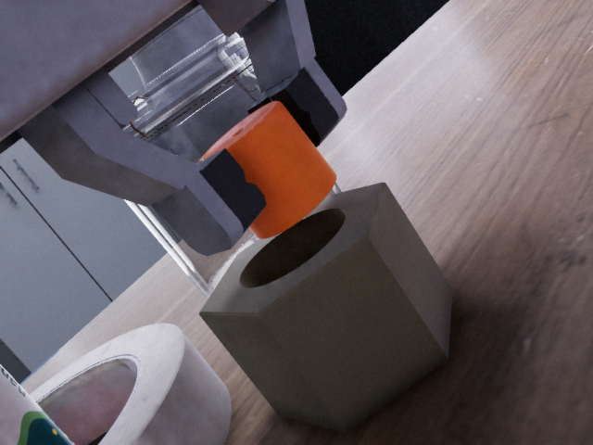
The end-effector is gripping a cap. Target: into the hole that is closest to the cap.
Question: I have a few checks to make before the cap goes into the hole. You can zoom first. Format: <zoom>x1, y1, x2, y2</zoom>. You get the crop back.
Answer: <zoom>210, 80, 450, 320</zoom>
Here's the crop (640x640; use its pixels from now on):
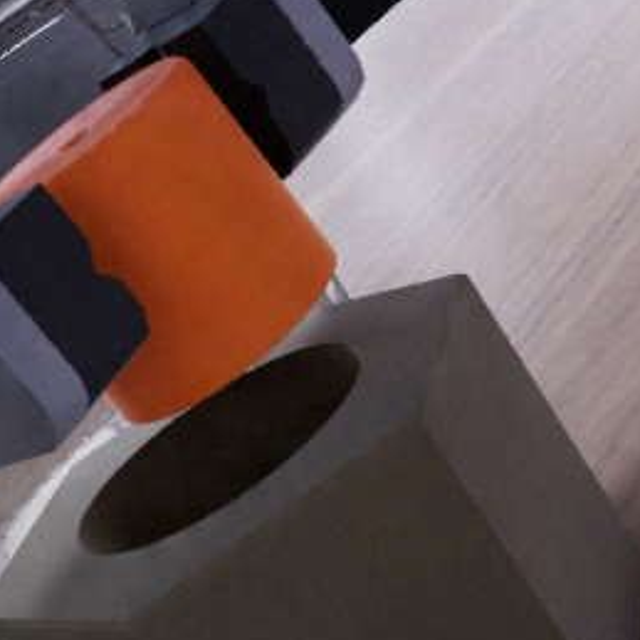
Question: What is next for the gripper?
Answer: Swing the cap's rear end 4° right and 2° to the far side, pivoting on its lower end. Shift the cap 0.0070 m left and 0.0064 m to the near side. Then push it straight in.
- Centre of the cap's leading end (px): (227, 333)
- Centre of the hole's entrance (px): (216, 444)
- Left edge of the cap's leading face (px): (122, 417)
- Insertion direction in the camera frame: [0.55, 0.79, 0.27]
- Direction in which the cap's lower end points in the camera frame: [0.60, 0.74, 0.30]
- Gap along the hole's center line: 0.0068 m
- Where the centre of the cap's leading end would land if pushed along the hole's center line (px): (264, 387)
